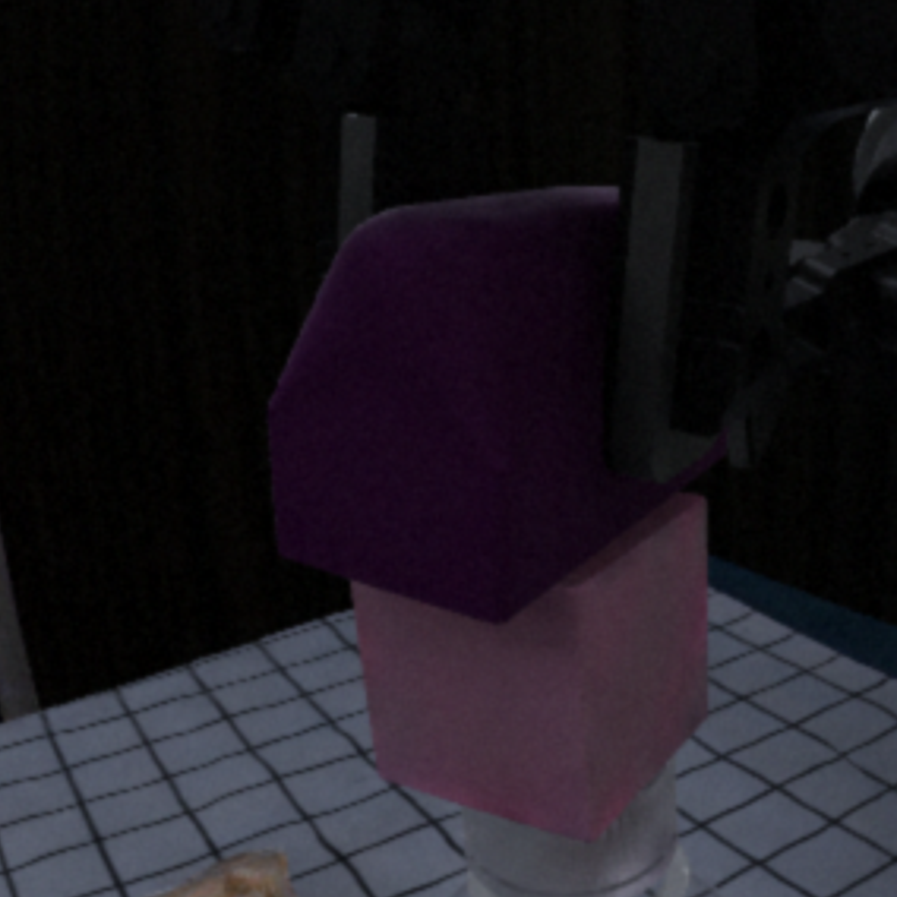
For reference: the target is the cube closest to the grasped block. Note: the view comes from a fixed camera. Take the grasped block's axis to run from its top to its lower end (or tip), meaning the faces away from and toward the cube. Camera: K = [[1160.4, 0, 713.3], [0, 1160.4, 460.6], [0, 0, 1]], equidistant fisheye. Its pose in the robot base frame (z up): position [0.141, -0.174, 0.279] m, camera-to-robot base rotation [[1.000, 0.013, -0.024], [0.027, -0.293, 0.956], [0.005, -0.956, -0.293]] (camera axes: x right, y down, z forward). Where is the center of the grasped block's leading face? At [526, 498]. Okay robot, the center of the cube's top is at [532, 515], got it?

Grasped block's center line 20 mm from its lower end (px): [532, 345]
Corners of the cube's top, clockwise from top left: [339, 539], [498, 461], [710, 492], [578, 588]
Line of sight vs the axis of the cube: 70 deg
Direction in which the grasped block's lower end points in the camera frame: [-0.09, 0.94, 0.34]
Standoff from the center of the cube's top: 2 mm
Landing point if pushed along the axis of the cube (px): [526, 514]
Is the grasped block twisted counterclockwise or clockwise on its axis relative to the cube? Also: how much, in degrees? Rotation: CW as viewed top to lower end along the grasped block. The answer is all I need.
2 deg counterclockwise
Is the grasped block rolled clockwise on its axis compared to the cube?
No
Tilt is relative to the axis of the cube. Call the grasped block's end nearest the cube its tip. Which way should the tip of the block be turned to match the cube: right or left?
Right
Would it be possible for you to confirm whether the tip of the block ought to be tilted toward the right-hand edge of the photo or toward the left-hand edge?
It ought to be tilted toward the right-hand edge.
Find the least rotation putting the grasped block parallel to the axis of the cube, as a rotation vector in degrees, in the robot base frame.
[-3, -5, 0]
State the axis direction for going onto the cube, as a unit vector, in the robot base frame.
[0.00, 0.00, -1.00]
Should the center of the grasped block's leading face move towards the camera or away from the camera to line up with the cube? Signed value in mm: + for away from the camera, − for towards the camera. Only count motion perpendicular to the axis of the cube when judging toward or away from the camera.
0
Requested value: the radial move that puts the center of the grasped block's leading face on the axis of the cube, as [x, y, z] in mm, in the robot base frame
[0.7, -0.1, 0.0]
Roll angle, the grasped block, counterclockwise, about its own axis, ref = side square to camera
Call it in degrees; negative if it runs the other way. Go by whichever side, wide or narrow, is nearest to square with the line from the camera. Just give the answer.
-30
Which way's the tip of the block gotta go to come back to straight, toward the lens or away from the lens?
Toward
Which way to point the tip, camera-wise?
Toward the camera.
